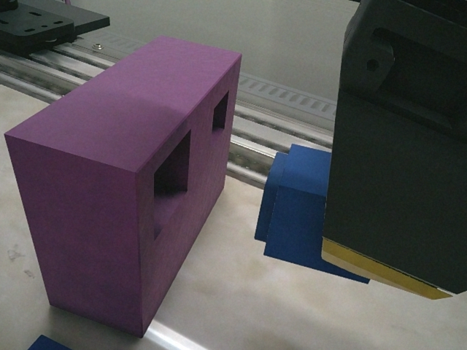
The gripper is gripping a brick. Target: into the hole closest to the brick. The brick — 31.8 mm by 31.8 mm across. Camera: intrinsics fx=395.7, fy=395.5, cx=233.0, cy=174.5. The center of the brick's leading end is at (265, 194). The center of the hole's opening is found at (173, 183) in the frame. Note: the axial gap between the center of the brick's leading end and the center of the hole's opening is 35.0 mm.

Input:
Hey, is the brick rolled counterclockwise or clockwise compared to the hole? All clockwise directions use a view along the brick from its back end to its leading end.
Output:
Clockwise
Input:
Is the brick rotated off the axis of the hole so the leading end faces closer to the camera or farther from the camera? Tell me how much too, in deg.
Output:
Closer, 1°
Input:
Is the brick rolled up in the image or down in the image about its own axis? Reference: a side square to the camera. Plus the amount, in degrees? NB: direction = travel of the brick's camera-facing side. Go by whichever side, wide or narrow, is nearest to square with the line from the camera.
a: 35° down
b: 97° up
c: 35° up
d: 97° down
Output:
a
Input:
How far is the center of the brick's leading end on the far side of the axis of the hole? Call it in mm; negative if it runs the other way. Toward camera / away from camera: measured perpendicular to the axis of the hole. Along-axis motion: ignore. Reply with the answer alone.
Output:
4.1
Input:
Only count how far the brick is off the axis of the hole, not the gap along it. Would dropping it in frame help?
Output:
Yes
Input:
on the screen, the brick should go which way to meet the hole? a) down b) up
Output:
a
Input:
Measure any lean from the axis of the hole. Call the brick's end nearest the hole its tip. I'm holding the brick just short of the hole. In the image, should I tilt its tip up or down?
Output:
Up
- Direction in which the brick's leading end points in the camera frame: [-0.96, -0.24, 0.15]
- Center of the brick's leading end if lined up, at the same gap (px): (260, 209)
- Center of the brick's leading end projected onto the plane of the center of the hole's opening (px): (180, 170)
